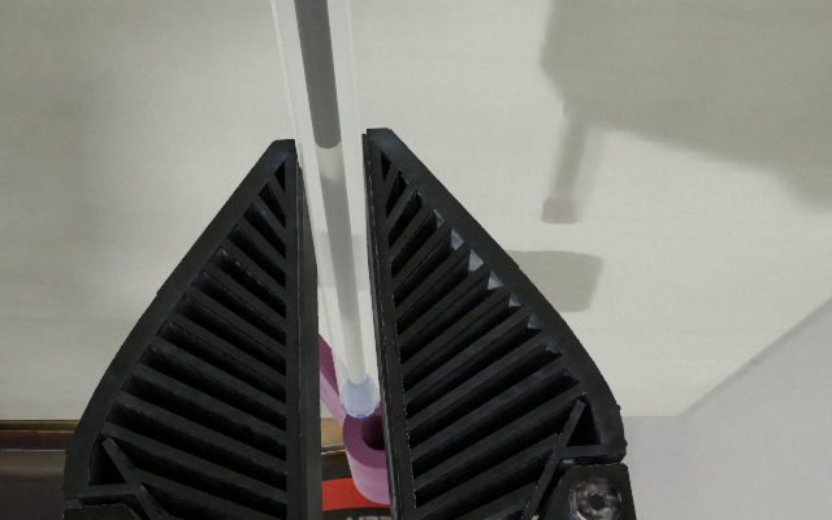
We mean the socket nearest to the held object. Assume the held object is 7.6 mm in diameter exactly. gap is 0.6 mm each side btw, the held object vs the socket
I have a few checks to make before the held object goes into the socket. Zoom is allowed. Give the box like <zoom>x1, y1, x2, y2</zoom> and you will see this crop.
<zoom>300, 310, 470, 480</zoom>
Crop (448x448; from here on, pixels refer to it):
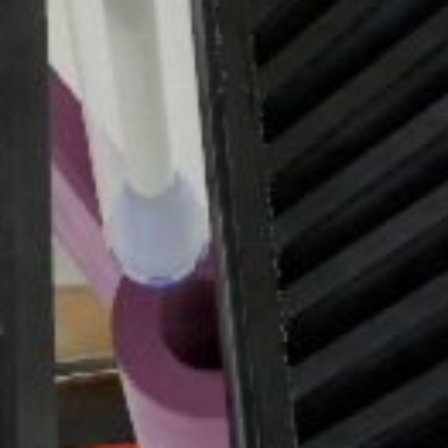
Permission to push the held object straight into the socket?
Not yet. Move the held object 3.1 mm to the right. Then slide it straight in.
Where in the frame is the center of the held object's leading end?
(158, 241)
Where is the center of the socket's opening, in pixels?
(213, 317)
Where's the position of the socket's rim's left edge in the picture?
(157, 327)
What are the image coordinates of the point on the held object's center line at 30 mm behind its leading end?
(138, 74)
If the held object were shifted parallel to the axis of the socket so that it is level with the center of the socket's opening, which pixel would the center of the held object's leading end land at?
(173, 320)
